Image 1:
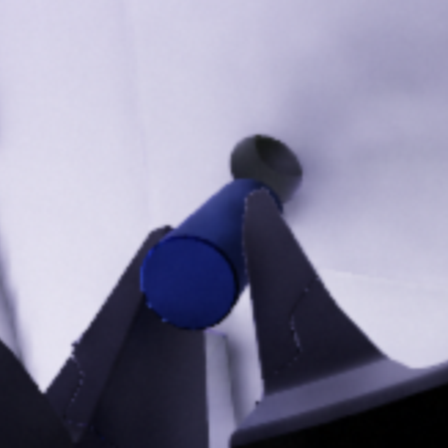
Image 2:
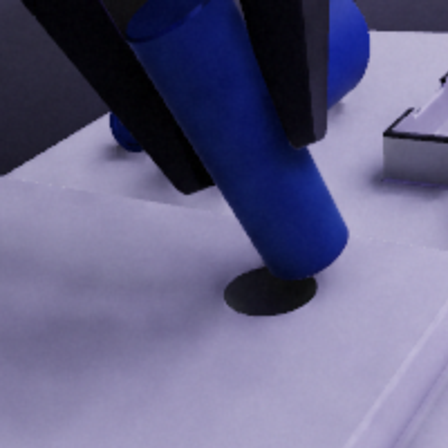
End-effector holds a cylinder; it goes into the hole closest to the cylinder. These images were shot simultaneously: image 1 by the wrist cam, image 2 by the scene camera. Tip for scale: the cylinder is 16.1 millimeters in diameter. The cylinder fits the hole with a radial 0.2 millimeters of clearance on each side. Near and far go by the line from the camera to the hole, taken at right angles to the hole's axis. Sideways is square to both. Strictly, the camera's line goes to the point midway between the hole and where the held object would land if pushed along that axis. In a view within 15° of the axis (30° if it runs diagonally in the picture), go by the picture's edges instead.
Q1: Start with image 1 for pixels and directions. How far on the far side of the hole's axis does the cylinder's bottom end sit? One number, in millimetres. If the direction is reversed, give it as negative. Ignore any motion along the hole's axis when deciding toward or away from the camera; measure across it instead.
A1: +9

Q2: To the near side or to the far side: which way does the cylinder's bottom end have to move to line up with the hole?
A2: Near side

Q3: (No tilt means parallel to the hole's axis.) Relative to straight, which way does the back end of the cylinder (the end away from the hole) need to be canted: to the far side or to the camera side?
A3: Far side

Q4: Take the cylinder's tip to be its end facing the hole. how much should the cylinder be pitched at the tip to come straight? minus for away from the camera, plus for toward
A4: +22°

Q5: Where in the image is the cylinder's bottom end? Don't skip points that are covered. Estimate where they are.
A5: [247, 213]

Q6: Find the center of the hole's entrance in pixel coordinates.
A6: [265, 171]

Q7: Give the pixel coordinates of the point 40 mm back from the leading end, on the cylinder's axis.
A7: [202, 267]

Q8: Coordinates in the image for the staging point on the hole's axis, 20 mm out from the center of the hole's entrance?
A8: [226, 216]

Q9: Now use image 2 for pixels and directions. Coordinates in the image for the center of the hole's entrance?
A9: [270, 289]

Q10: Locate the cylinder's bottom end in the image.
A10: [308, 249]

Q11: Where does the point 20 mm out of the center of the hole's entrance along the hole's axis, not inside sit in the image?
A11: [257, 186]

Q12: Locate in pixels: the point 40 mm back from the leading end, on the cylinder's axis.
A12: [202, 59]

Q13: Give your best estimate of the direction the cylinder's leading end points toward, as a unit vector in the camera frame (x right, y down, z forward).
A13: [0.47, 0.59, 0.66]

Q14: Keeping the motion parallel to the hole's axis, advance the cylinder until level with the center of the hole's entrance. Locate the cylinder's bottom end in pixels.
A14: [309, 267]

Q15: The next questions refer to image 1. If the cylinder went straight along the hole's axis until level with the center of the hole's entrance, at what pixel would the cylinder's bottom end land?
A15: [254, 205]
